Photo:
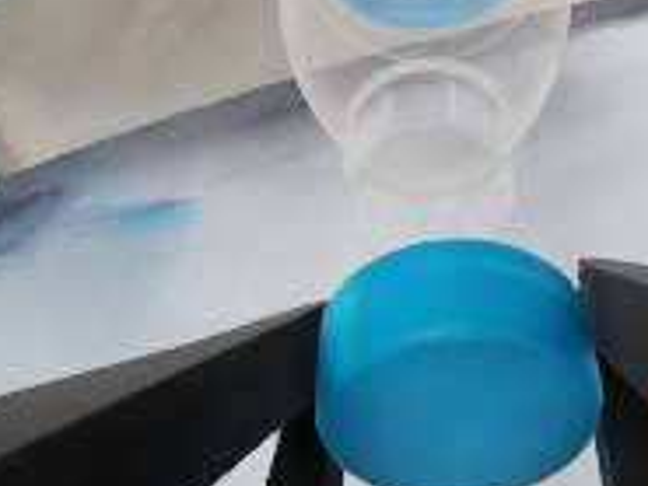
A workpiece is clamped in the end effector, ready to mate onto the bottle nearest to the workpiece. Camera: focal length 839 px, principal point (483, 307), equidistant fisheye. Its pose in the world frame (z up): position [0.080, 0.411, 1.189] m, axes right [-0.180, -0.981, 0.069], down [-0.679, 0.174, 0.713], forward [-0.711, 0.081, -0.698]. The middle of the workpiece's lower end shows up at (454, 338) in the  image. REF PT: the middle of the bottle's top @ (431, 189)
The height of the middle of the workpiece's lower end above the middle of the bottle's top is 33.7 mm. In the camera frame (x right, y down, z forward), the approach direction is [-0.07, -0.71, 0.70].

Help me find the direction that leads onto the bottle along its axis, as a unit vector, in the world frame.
[0.00, 0.00, -1.00]
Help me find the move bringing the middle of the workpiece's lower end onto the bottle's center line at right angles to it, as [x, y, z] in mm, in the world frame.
[-2.5, 2.6, 0.0]
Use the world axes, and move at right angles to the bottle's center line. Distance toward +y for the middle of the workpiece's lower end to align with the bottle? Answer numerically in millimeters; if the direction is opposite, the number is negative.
2.6
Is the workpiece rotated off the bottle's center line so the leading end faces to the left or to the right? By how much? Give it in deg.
0°
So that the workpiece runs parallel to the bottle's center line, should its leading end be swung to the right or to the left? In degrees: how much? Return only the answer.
0°
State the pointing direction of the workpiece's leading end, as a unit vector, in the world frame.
[-0.01, 0.00, -1.00]
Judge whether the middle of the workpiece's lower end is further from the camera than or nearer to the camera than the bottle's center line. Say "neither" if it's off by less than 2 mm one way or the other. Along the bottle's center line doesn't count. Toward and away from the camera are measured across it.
Nearer
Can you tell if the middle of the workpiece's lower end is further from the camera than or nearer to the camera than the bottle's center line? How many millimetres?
2.9 mm nearer
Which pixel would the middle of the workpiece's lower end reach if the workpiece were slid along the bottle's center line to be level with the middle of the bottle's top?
(444, 173)
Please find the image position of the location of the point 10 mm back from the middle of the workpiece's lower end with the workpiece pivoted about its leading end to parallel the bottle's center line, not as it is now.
(458, 403)
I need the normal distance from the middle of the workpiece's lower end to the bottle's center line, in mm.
3.6
